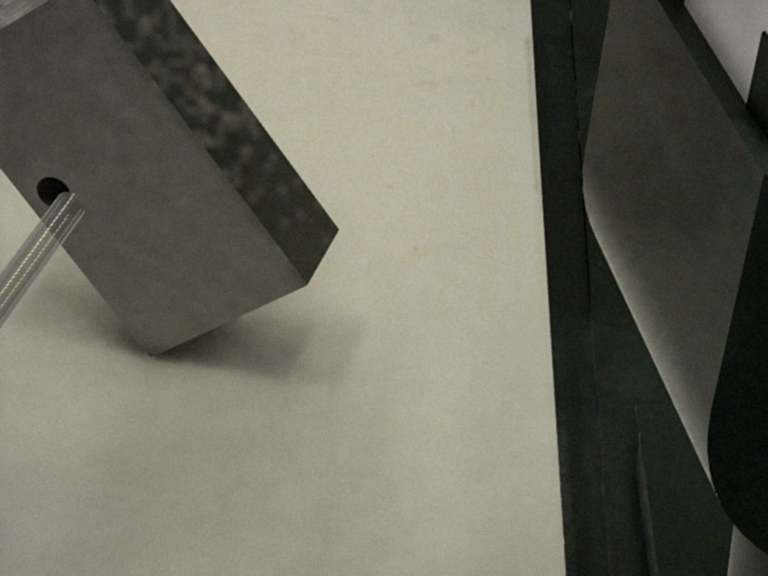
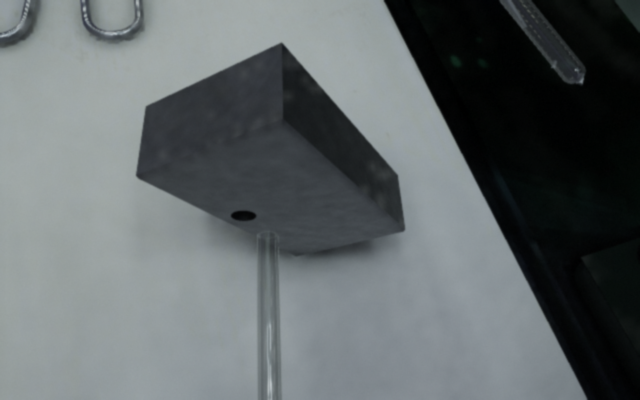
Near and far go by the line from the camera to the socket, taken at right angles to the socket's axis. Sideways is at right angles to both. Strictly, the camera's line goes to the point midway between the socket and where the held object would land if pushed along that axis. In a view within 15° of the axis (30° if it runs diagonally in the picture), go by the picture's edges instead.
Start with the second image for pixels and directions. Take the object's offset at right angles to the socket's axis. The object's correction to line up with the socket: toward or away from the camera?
Away

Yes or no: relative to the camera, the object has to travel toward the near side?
No

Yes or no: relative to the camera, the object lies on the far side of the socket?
No

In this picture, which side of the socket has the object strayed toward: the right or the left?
It has strayed toward the right.
